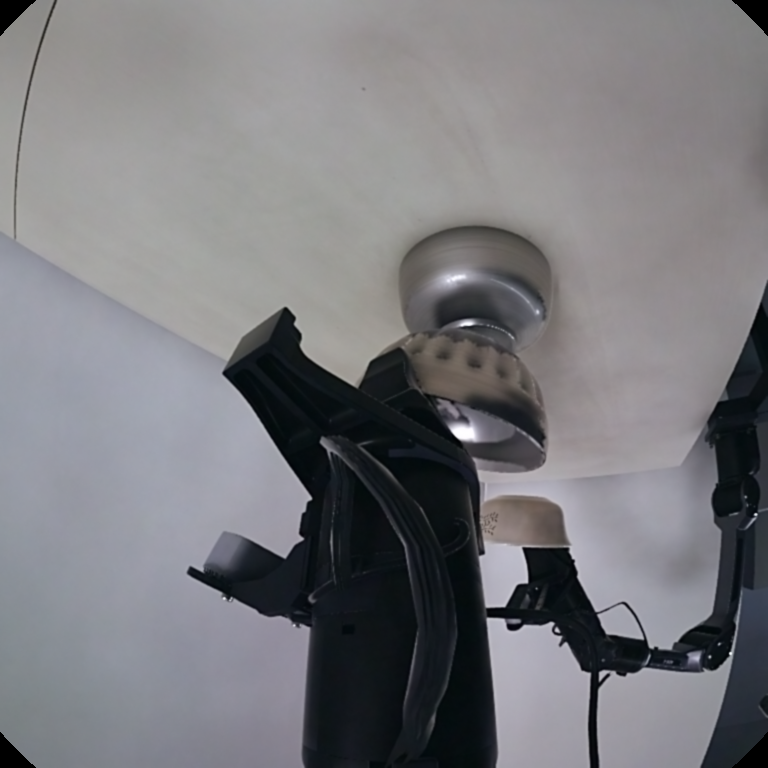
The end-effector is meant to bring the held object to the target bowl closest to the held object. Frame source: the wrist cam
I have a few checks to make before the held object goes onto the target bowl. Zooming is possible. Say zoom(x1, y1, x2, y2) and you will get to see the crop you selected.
zoom(370, 260, 570, 460)
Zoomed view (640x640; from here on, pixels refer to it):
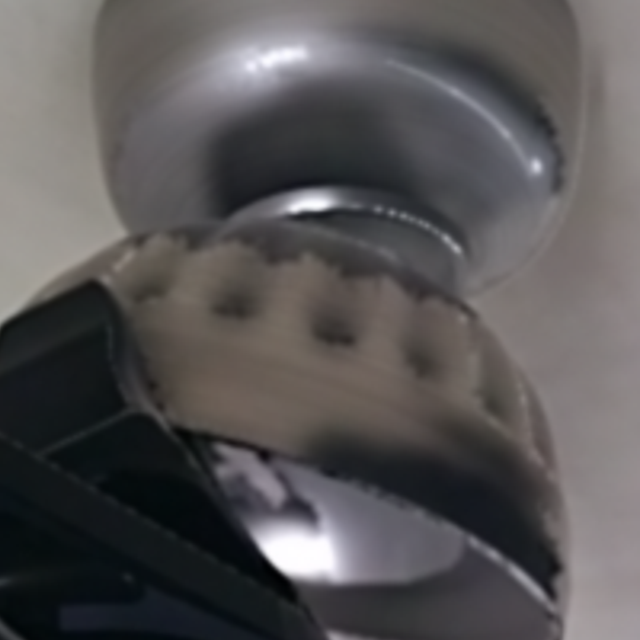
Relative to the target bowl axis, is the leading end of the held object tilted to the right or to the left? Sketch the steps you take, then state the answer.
Leading end at (317, 304)
50 mm back along its center line: (258, 500)
If it were straight, that would be at (311, 510)
The difference has a component of 53.9 px to the left
At about 4.68 px/mm, that's 53.9 / 4.68 = 11.5 mm
Its tail end leans asin(11.5 / 50) = 13° that way, so its leading end points to the right
Answer: Right
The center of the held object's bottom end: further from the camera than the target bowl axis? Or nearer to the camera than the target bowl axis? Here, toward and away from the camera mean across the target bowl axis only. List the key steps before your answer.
Leading end at (317, 304), target bowl at (339, 281)
Gap along the axis ≈ 16.9 mm
Pushed straight on, it lands at (318, 241)
Its miss has a component of 39.1 px nearer to the camera
Scale that way ≈ 2.15 px/mm
Offset = 39.1 / 2.15 = 18.2 mm
Answer: Nearer
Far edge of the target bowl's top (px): (338, 342)
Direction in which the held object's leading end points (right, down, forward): [0.35, -0.87, 0.36]
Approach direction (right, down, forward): [0.12, -0.91, 0.40]
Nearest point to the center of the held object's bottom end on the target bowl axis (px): (339, 341)
